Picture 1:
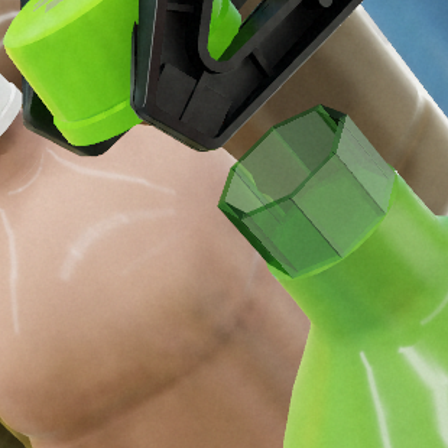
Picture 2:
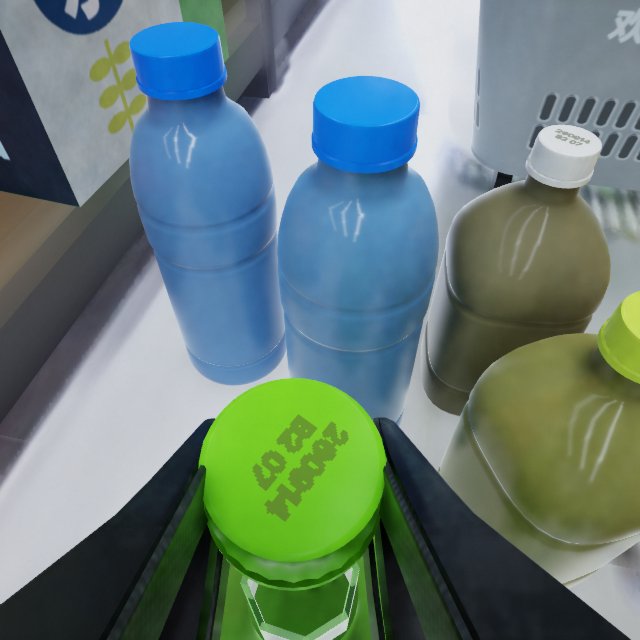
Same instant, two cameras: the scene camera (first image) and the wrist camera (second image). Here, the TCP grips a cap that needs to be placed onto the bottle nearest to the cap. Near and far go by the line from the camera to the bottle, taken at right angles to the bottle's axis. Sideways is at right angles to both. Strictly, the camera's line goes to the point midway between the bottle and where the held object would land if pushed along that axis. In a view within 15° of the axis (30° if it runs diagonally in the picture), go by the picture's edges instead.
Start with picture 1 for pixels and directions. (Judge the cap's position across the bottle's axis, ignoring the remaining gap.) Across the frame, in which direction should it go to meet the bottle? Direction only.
right
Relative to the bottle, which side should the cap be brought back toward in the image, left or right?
Right
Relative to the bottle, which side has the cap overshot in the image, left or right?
Left
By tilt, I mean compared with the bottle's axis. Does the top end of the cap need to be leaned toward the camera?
Yes
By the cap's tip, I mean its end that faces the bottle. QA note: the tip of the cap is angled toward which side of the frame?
Left
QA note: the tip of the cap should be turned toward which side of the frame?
Right
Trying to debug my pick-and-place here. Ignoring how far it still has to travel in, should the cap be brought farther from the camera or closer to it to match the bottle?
Farther
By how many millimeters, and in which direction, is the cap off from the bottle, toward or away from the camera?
3.6 mm toward the camera
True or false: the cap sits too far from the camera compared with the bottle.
False
